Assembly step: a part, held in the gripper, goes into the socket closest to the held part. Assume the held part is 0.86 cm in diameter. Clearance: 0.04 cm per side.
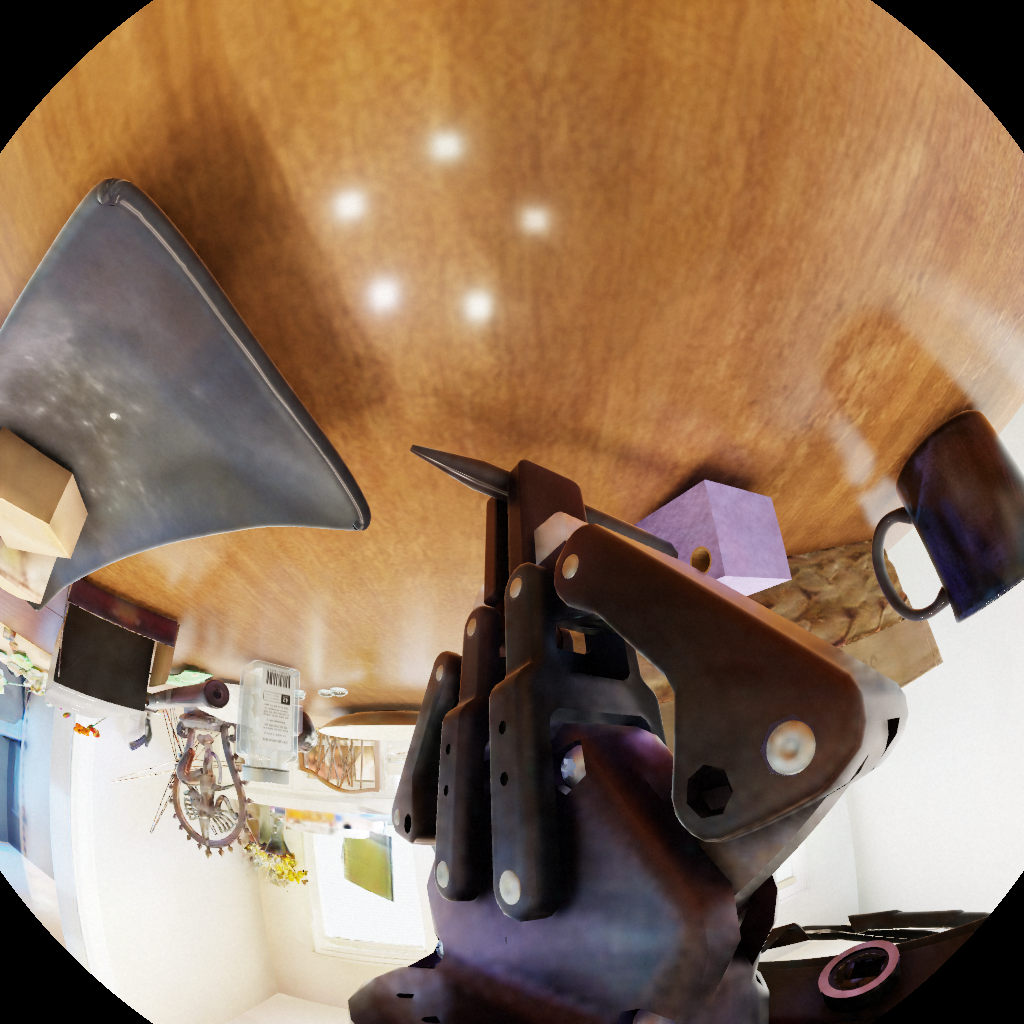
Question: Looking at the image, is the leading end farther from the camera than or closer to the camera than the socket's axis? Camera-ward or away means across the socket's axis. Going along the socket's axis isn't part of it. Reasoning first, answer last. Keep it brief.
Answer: Leading end at [673, 556], socket at [700, 561]
Gap along the axis ≈ 8.1 mm
Pushed straight in, it lands at [688, 557]
Its miss has a component of 12.8 px farther from the camera
Scale that way ≈ 1.86 px/mm
Offset = 12.8 / 1.86 = 6.9 mm
So: farther
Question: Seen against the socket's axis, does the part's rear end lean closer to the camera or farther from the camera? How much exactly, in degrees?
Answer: closer, 3°
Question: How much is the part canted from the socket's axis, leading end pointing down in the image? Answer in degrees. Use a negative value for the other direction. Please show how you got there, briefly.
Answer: Leading end at [673, 556]
50 mm back along its center line: [567, 511]
If it were straight, that would be at [556, 544]
The difference has a component of 33.3 px up in the image
At about 3.21 px/mm, that's 33.3 / 3.21 = 10.4 mm
Its rear end leans asin(10.4 / 50) = 12° that way, so its leading end points down in the image
So: 12
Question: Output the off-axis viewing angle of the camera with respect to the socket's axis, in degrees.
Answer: 43°
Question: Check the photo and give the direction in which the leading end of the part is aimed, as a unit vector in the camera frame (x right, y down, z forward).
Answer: [0.86, 0.33, 0.40]
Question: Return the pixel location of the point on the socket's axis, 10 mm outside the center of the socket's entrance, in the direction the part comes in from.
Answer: [682, 559]
